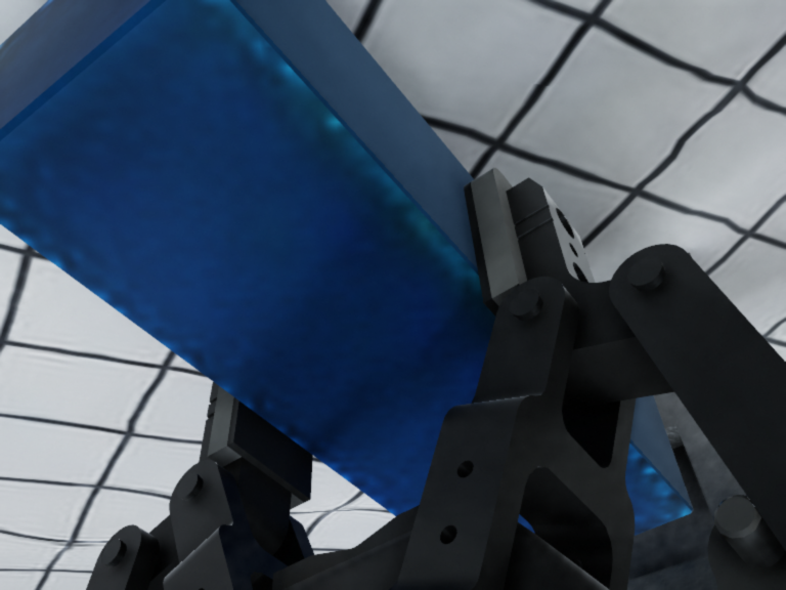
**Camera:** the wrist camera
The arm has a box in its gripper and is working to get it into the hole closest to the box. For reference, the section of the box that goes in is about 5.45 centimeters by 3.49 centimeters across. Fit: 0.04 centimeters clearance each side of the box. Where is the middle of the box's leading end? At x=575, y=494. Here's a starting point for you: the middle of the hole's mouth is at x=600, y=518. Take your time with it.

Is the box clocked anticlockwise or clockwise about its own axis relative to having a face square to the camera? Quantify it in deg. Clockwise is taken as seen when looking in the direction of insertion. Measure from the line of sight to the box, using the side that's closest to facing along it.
Clockwise, 28.5 degrees
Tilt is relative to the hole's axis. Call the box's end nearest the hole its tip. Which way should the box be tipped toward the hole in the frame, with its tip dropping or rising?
rising
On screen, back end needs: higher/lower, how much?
Lower, 8.7°
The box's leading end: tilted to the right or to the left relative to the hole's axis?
Right
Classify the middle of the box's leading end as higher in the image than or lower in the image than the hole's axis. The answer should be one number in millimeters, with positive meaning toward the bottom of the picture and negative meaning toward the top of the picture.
+0.1
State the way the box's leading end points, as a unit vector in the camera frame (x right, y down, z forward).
[0.59, 0.57, 0.57]
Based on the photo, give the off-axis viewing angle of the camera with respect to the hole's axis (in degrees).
24.7 degrees
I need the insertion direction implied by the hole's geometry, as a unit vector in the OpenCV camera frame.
[0.49, 0.49, 0.72]
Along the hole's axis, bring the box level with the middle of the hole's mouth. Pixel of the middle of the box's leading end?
x=600, y=518
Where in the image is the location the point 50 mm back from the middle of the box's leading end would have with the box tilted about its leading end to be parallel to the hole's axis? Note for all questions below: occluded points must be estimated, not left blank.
x=495, y=418
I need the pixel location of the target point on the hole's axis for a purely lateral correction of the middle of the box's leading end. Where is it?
x=574, y=494
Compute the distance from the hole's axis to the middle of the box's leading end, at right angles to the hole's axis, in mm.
0.2 mm
